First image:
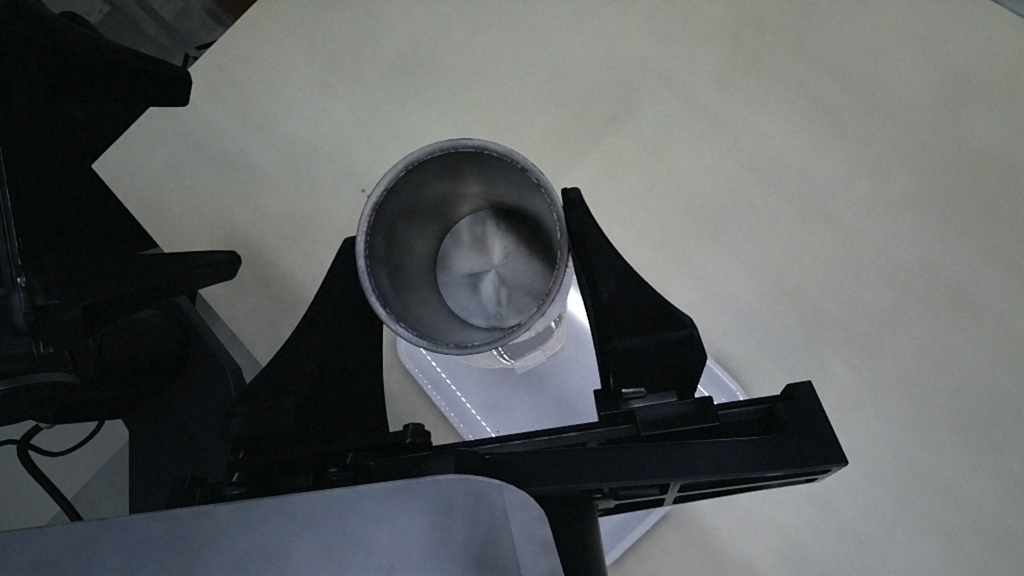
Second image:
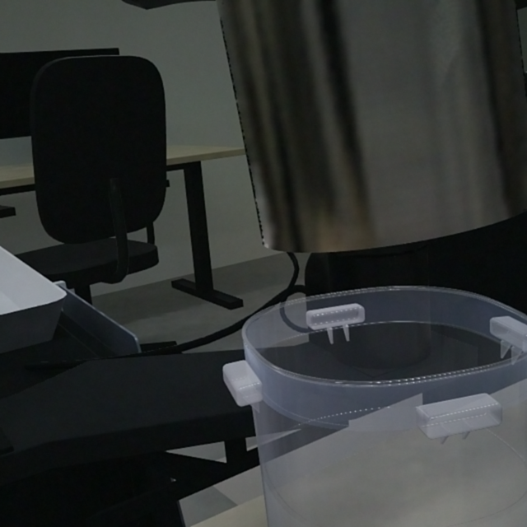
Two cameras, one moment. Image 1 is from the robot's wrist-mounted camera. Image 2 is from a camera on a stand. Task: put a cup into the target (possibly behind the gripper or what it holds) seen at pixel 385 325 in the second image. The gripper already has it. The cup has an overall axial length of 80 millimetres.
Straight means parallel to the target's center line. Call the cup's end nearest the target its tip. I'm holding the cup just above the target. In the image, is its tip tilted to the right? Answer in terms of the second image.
Yes
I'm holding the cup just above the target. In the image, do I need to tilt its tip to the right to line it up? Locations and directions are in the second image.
No
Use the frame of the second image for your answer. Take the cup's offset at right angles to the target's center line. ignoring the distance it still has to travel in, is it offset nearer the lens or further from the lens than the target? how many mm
nearer the lens, 9.0 mm
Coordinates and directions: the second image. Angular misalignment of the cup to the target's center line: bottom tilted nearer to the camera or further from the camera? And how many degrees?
nearer, 1°
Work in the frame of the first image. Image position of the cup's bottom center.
(499, 271)
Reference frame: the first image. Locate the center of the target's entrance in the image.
(492, 292)
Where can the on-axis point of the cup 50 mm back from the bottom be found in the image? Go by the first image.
(478, 257)
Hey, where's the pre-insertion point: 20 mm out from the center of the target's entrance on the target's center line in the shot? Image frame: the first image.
(486, 285)
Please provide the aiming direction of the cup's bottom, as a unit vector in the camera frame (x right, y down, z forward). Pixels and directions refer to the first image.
[0.14, 0.07, 0.99]
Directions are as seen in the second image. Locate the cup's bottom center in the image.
(395, 217)
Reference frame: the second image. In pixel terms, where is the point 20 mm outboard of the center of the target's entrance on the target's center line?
(382, 255)
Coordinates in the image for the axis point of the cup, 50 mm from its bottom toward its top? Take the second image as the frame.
(364, 15)
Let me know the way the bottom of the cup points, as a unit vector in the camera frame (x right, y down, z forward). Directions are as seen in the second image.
[0.19, 0.96, 0.20]
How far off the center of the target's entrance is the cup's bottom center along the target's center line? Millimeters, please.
32.0 mm
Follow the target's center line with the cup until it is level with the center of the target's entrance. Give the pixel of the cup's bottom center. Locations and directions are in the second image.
(400, 336)
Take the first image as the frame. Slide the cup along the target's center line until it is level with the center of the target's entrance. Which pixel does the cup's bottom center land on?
(509, 284)
